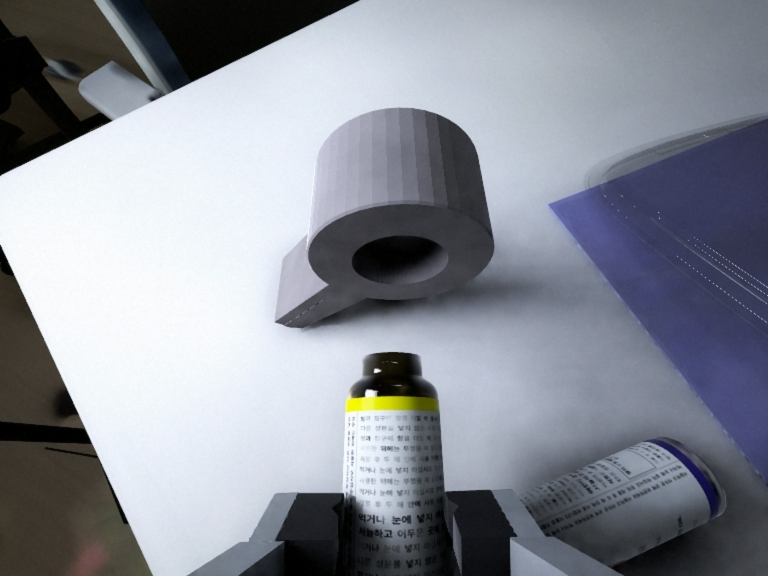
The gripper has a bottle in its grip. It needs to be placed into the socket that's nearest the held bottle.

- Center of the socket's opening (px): (399, 263)
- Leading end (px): (391, 358)
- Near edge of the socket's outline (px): (399, 235)
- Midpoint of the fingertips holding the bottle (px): (394, 520)
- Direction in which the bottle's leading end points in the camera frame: [0.00, -0.92, 0.39]
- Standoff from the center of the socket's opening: 2.50 cm
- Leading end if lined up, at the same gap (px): (403, 350)
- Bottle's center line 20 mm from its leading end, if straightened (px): (394, 439)
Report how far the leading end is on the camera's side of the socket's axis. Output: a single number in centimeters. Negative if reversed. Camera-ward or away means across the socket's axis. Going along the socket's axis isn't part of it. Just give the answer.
-0.79
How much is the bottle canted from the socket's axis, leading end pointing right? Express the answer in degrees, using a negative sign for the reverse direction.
1
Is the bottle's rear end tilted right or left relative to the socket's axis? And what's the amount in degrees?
Left, 1°
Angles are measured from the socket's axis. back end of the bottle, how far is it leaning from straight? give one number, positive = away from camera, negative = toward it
+3°
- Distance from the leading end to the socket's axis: 0.84 cm
